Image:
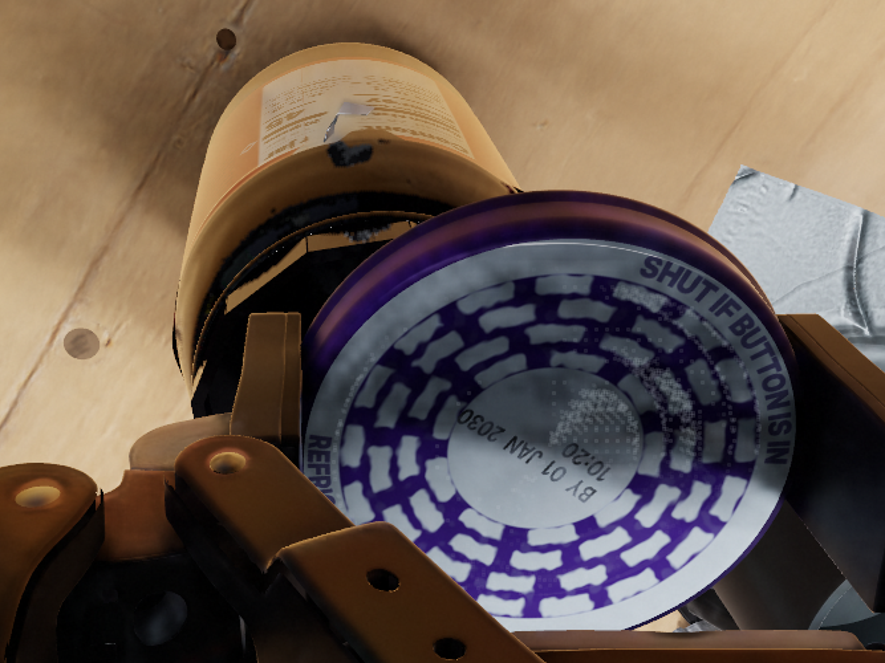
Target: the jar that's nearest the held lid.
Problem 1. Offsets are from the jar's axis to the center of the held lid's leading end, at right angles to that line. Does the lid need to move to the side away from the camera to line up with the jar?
Yes

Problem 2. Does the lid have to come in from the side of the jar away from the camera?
No

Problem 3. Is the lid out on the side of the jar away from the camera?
No

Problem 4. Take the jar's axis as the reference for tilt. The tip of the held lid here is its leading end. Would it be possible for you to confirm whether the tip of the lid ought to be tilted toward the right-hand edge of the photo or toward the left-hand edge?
It ought to be tilted toward the left-hand edge.

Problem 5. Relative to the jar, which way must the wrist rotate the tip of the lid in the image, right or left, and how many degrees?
Left, 2.2 degrees

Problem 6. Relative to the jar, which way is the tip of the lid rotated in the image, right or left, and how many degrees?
Right, 2.2 degrees

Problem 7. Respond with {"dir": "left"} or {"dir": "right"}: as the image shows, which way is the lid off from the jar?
{"dir": "right"}

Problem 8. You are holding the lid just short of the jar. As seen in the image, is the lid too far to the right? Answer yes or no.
Yes

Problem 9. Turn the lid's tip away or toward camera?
away

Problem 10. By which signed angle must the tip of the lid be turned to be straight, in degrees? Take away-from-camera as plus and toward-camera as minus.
+5.4°
